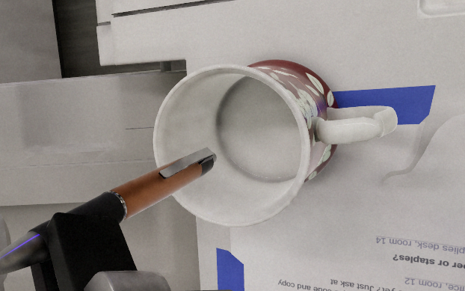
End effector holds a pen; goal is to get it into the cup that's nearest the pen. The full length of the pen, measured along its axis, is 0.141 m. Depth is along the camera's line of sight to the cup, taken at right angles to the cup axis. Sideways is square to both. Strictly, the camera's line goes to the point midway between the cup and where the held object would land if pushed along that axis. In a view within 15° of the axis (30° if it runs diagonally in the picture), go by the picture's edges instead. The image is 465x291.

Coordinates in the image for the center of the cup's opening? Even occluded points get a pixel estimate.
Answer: [224, 147]
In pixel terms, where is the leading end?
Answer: [211, 157]
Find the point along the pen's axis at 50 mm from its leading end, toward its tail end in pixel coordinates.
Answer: [161, 182]
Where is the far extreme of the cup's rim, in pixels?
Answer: [166, 178]
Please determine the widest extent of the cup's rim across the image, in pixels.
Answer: 156 px
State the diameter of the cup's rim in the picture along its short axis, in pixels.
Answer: 143 px
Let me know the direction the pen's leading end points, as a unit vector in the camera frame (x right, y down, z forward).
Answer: [0.52, -0.23, 0.82]
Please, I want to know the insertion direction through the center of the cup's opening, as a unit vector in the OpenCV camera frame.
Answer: [0.52, -0.23, 0.82]
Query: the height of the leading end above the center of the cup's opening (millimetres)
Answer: 30.7 mm
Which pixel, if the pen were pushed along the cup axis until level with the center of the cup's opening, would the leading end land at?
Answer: [233, 145]
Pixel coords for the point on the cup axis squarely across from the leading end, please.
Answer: [201, 159]
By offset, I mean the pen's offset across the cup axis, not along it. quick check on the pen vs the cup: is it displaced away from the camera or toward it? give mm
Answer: toward the camera, 5.4 mm
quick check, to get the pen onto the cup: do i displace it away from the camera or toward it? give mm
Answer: away from the camera, 5.4 mm
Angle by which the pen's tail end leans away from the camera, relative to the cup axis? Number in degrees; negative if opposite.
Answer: 0
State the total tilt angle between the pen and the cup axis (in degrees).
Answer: 1°
